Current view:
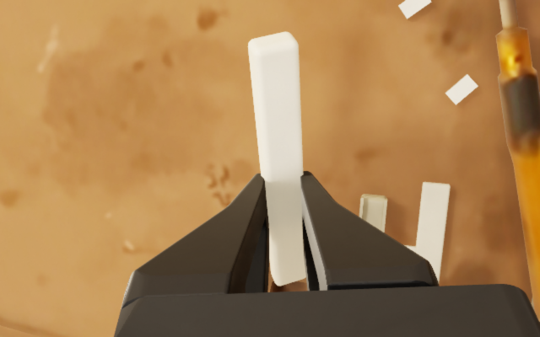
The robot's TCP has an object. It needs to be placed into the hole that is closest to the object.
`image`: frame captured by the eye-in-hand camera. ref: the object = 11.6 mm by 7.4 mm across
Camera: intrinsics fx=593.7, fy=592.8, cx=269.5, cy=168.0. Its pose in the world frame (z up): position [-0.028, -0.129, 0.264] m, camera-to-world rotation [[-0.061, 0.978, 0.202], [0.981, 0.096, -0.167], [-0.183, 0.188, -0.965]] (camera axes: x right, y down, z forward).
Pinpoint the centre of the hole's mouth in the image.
(288, 291)
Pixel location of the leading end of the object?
(289, 276)
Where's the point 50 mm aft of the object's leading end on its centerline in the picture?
(281, 168)
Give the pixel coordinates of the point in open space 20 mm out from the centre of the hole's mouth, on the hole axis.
(287, 256)
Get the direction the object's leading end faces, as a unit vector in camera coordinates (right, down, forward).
[0.07, 0.75, 0.66]
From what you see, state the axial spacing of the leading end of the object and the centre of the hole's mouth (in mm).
13 mm
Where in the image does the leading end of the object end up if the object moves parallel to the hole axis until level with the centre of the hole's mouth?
(289, 298)
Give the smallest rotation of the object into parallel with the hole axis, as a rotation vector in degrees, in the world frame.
[-1, 0, -1]
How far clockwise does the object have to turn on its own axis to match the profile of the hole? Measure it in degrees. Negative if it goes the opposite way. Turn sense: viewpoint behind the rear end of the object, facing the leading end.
29
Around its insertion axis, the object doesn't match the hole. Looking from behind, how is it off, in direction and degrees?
Counter-clockwise by 29°
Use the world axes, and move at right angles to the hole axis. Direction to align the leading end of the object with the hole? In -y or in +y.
-y
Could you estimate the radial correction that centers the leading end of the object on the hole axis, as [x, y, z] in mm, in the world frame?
[-1.7, -0.9, -2.8]
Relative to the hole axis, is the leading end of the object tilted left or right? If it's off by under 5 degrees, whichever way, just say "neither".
neither
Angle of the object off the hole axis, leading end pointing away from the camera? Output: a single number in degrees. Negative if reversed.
-1
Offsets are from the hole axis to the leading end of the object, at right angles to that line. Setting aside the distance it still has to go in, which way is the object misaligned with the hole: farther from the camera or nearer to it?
Nearer
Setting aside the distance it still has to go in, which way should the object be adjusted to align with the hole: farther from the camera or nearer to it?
Farther
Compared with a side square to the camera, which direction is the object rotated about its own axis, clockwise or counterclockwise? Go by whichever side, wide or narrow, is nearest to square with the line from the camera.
Counterclockwise
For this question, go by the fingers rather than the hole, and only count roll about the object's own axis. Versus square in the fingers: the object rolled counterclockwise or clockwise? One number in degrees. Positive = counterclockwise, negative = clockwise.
18
